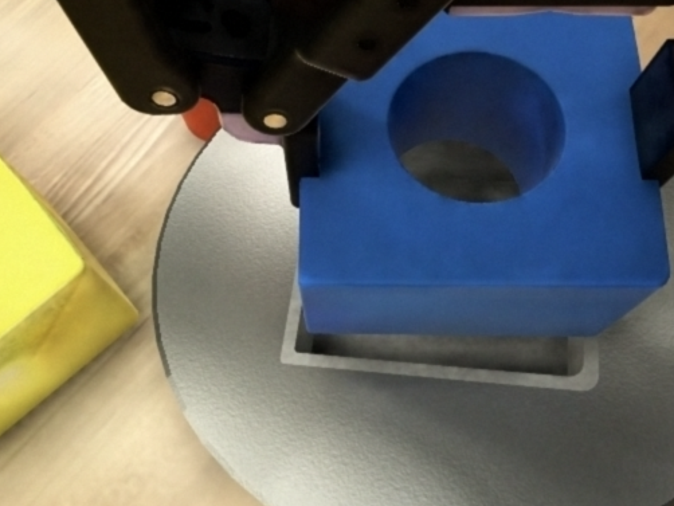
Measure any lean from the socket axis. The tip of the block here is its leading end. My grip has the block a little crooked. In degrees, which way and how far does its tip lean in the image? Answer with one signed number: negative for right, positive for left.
7°
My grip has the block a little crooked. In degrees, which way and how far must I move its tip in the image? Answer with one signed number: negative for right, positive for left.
-7°
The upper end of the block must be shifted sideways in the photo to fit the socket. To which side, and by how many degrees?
Left, 7°
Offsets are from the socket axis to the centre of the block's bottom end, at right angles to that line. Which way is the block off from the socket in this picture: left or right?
right
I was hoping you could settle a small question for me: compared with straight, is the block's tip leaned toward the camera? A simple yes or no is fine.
No
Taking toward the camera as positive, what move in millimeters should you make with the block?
3.6 mm
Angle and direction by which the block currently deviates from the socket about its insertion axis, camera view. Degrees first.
7° counterclockwise
